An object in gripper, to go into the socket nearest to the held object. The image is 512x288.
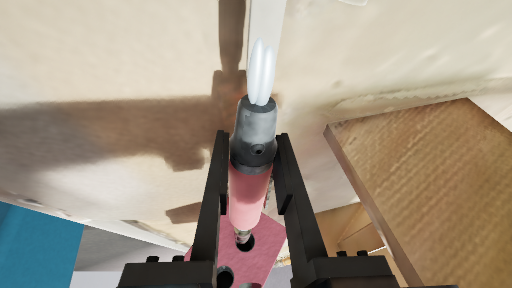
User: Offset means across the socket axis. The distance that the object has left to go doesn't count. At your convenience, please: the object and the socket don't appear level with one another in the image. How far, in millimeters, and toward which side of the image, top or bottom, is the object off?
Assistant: Toward the top, 2.4 mm

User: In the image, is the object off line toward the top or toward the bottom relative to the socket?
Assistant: Toward the top

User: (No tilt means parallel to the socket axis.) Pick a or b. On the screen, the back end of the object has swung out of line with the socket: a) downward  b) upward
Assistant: b

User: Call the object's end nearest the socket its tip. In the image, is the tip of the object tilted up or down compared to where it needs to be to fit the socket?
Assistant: down

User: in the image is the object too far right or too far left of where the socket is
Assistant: too far left

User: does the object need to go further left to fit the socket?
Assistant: no
